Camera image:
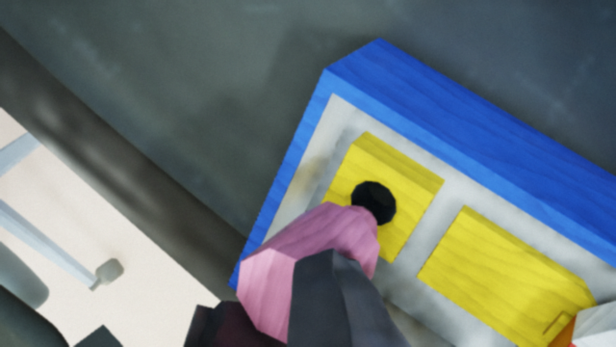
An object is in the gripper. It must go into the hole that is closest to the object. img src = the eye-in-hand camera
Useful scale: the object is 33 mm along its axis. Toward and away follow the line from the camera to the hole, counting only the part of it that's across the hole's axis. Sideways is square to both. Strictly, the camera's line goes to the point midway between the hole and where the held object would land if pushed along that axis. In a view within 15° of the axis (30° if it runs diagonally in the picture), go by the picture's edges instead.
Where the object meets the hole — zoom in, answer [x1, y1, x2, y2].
[320, 110, 470, 260]
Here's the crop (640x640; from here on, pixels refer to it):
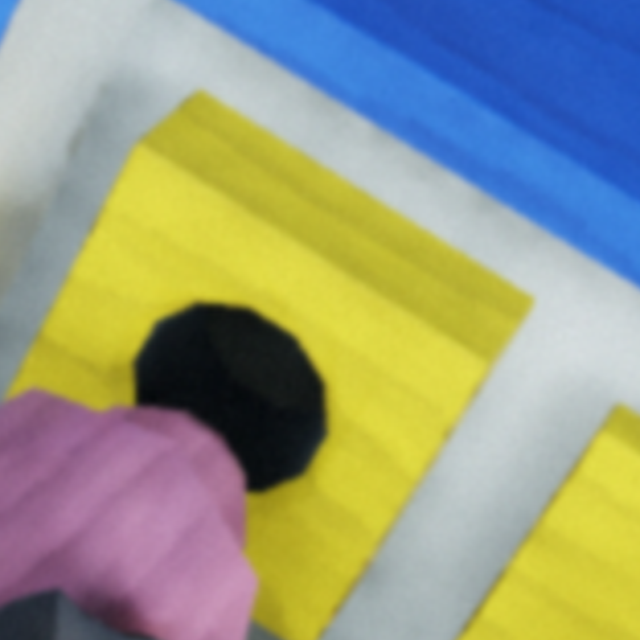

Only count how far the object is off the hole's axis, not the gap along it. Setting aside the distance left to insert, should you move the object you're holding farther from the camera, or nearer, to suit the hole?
Farther

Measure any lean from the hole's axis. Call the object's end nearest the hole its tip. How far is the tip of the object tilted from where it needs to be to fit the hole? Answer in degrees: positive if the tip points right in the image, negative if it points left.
+3°

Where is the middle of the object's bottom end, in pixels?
(172, 481)

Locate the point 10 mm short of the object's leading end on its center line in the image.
(84, 565)

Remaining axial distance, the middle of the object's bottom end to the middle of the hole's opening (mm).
16.1 mm

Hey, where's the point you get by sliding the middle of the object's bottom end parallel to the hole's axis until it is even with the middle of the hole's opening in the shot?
(286, 352)
